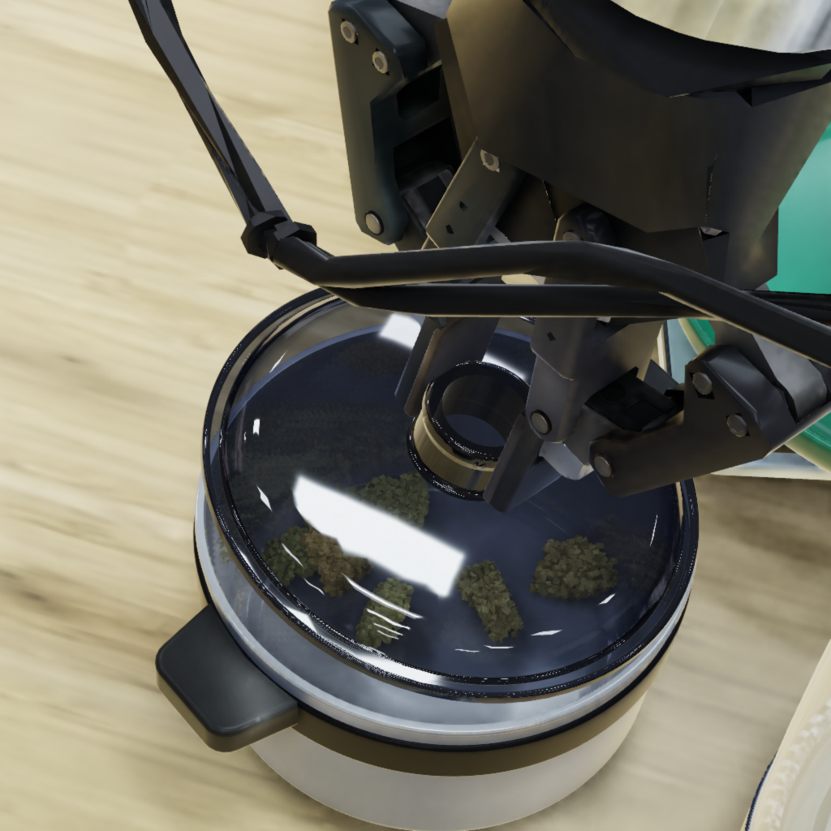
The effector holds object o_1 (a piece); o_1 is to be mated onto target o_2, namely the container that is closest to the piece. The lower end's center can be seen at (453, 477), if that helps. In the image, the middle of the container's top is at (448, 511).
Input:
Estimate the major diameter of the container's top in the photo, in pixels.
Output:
505
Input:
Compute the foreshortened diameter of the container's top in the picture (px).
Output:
409
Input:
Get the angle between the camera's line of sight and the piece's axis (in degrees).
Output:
39
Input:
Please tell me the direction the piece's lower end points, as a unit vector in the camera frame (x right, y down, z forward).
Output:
[-0.25, 0.59, 0.77]
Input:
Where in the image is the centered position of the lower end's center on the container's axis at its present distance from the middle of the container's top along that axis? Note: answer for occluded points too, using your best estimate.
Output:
(452, 480)
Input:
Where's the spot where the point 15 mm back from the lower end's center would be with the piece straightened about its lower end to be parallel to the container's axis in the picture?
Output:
(459, 440)
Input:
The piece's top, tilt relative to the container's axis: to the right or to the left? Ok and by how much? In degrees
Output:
10 degrees right
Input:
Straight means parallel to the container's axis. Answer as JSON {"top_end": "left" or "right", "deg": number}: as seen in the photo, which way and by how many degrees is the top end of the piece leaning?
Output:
{"top_end": "right", "deg": 10}
